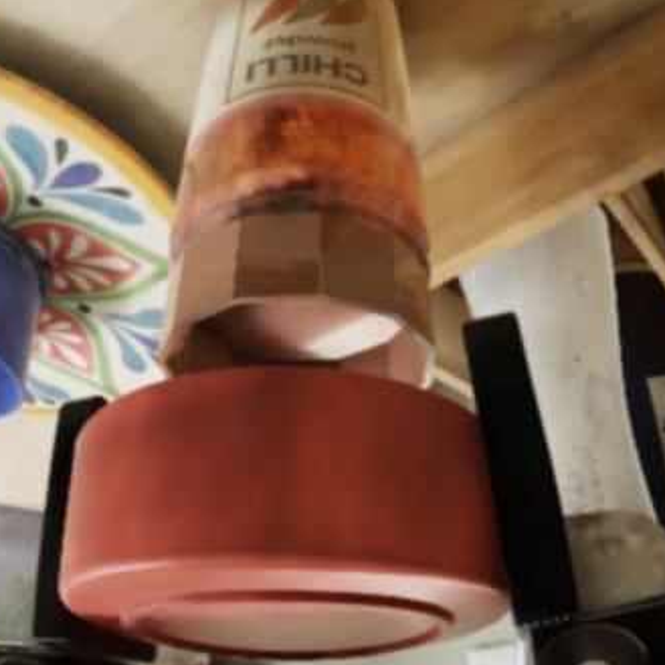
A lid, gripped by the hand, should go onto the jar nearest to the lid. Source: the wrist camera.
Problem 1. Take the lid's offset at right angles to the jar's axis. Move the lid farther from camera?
Yes
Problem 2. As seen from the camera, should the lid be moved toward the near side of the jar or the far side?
far
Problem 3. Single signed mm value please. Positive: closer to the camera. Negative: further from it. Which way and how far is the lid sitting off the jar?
20
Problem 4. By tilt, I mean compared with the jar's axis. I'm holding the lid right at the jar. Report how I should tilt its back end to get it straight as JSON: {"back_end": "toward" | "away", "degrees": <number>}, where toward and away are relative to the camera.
{"back_end": "away", "degrees": 5}
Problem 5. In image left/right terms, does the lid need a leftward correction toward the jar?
No
